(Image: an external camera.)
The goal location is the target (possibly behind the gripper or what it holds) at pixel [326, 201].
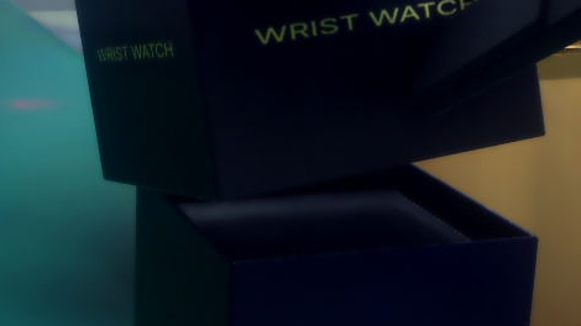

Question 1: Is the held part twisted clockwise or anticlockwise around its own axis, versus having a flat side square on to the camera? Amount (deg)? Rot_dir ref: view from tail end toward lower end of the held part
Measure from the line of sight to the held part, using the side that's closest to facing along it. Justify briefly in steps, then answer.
Across its lower end, its midline runs from (154, 190) to (454, 130)
Square to the camera, that would run from (145, 183) to (478, 135)
So it's rolled about 25° anticlockwise
Final answer: anticlockwise, 25°
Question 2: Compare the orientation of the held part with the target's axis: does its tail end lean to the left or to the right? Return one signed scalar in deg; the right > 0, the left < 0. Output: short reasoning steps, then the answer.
Lower end at (311, 159)
30 mm back along its center line: (295, 50)
If it were straight, that would be at (316, 51)
The difference has a component of 21.4 px to the left
At about 3.7 px/mm, that's 21.4 / 3.7 = 5.8 mm
Its tail end leans asin(5.8 / 30) = 11° that way, so its lower end points to the right
Final answer: -11
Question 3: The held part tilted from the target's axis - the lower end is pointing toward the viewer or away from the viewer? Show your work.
If it were straight, the held part would be seen about 75° from end-on
It's seen about 83° from end-on
Its tail end leans 83 - 75 = 8° away from the viewer, so its lower end points toward the viewer
Final answer: toward
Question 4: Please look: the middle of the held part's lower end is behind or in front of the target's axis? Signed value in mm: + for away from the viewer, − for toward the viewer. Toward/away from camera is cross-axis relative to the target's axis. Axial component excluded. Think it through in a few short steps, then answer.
Lower end at (311, 159), target at (326, 201)
Gap along the axis ≈ 15.3 mm
Pushed straight on, it lands at (308, 212)
Its miss has a component of 12.3 px toward the viewer
Scale that way ≈ 1.04 px/mm
Offset = 12.3 / 1.04 = 11.8 mm
Final answer: -11.8
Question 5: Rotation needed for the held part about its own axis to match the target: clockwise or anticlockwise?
clockwise
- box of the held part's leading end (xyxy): [102, 127, 547, 202]
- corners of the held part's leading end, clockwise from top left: (102, 180), (378, 127), (547, 135), (219, 202)
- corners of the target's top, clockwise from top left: (134, 168), (398, 152), (542, 237), (230, 264)
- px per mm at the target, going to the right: 3.5
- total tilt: 14°
